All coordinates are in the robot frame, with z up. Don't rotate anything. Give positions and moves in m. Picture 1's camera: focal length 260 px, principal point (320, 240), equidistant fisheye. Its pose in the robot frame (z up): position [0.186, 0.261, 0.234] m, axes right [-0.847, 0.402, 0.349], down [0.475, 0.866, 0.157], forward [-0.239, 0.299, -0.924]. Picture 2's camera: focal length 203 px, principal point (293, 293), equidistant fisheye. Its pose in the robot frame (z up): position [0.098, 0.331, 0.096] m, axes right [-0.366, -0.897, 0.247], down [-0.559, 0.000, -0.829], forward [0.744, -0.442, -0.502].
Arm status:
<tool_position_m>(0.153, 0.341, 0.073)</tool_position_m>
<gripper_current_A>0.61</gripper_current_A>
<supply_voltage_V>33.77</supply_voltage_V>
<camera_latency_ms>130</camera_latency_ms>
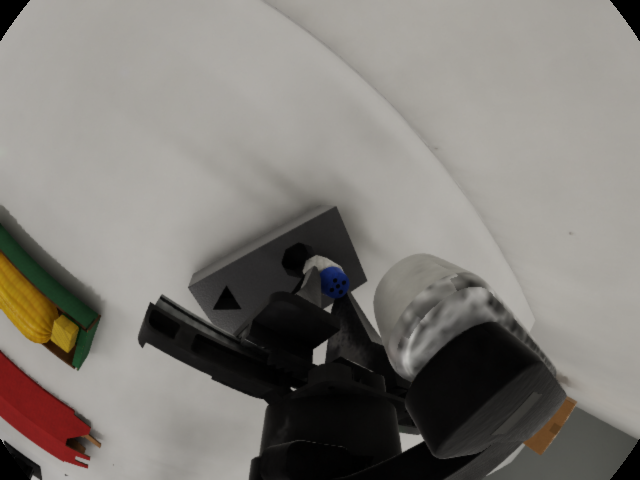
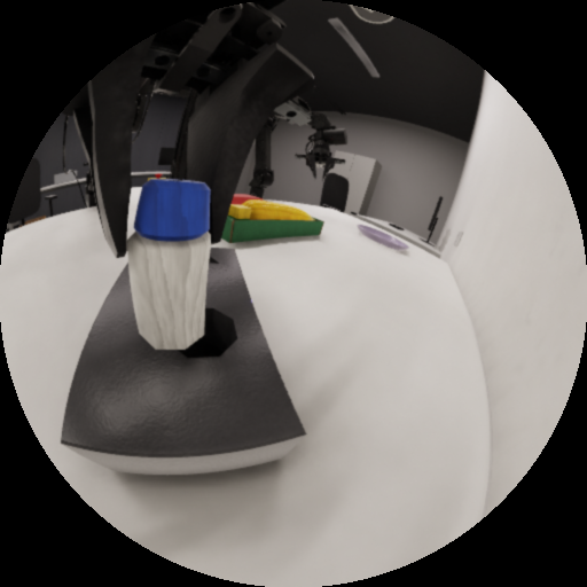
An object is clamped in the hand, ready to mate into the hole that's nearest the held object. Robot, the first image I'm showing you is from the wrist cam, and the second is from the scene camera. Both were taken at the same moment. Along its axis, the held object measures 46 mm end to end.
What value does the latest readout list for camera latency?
130 ms

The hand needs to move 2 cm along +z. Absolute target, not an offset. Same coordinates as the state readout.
(0.153, 0.341, 0.093)
